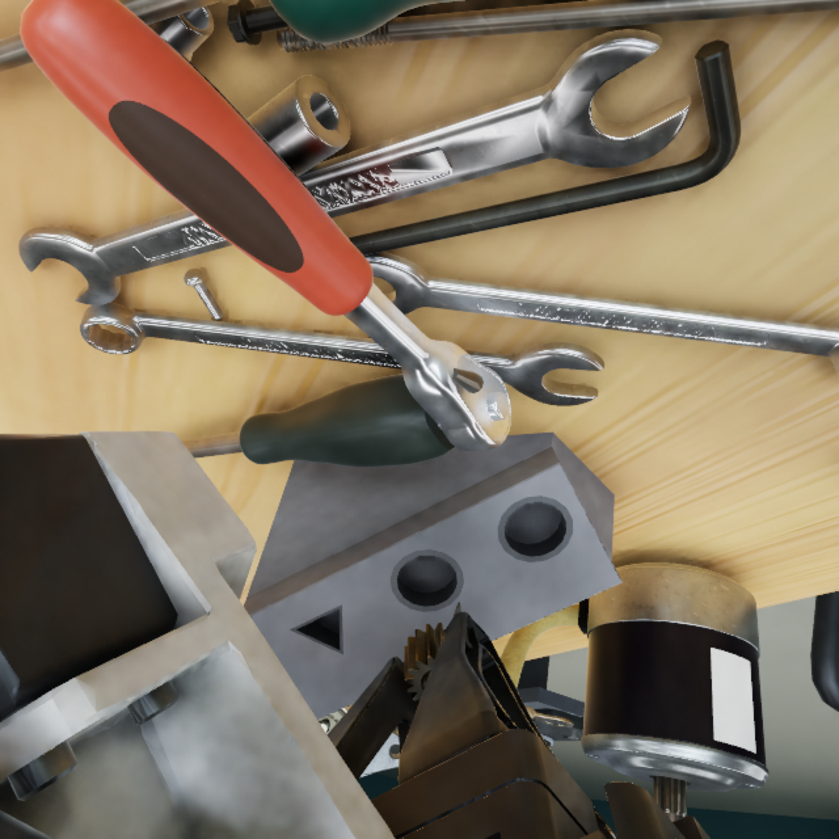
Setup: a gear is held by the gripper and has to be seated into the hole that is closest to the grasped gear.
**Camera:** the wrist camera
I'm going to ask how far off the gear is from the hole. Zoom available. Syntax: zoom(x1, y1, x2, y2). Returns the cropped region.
zoom(320, 490, 550, 720)
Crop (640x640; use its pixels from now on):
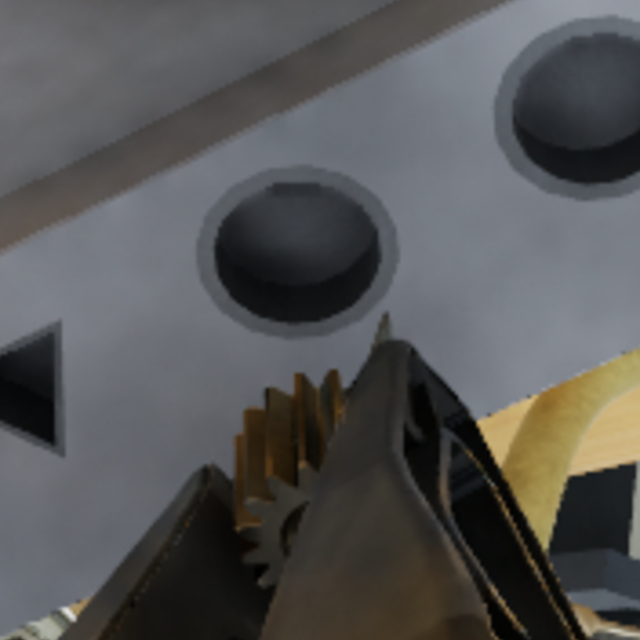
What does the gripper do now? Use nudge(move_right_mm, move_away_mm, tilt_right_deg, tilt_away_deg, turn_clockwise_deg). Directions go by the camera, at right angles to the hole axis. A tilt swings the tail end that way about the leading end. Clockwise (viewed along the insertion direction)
nudge(-1.9, 2.8, 0, -1, 0)
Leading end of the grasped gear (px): (324, 441)
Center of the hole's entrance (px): (297, 254)
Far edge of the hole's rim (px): (301, 324)
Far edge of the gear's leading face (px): (328, 512)
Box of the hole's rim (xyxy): [214, 181, 380, 323]
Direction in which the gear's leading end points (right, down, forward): [-0.03, -0.38, 0.93]
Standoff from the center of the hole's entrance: 3.65 cm
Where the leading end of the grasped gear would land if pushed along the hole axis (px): (312, 233)
